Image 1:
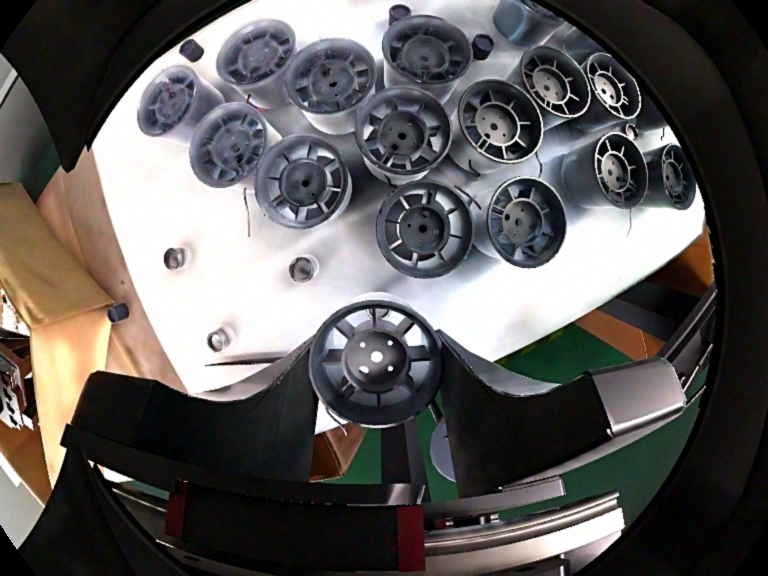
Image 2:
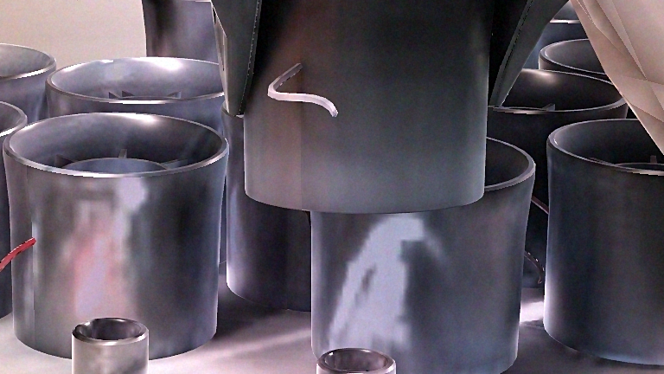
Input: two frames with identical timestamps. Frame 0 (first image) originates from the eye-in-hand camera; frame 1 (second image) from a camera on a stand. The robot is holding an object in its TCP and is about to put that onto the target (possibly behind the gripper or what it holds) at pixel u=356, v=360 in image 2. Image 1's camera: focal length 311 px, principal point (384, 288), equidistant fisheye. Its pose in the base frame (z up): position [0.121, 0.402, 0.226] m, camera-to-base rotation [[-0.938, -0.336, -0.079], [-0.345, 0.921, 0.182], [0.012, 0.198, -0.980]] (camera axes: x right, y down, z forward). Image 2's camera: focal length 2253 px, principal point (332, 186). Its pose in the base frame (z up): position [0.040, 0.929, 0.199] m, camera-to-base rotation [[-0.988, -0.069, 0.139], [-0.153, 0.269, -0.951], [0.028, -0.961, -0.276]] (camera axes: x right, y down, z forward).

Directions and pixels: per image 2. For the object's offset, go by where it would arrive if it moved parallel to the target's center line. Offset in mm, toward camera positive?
5.7 mm
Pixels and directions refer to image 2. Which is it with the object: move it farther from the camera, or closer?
Move it farther from the camera, 5.7 mm.
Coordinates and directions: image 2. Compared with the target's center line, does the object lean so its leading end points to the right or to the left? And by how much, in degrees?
right, 1°
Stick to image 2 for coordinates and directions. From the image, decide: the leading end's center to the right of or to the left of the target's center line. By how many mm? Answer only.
right, 0.6 mm
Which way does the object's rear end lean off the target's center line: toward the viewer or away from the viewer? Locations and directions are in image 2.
away
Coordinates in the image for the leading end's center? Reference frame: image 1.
(377, 338)
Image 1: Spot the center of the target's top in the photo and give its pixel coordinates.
(378, 308)
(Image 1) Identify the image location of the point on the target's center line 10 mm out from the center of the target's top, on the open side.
(378, 312)
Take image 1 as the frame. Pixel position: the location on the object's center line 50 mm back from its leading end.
(376, 369)
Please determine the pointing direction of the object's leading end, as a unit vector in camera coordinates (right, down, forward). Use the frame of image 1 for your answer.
[-0.01, -0.09, 1.00]
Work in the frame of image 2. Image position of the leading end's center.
(364, 191)
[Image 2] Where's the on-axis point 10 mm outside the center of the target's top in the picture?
(357, 318)
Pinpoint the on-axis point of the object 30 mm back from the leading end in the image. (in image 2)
(365, 55)
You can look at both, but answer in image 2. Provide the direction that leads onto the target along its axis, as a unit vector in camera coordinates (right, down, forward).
[-0.03, 0.96, 0.28]
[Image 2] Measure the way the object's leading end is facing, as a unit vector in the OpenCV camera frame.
[-0.01, 0.98, 0.18]
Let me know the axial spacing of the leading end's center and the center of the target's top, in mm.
41.3 mm
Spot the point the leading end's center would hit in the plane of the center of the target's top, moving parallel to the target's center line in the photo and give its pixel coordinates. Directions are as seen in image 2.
(358, 369)
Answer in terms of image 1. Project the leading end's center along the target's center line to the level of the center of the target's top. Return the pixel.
(377, 316)
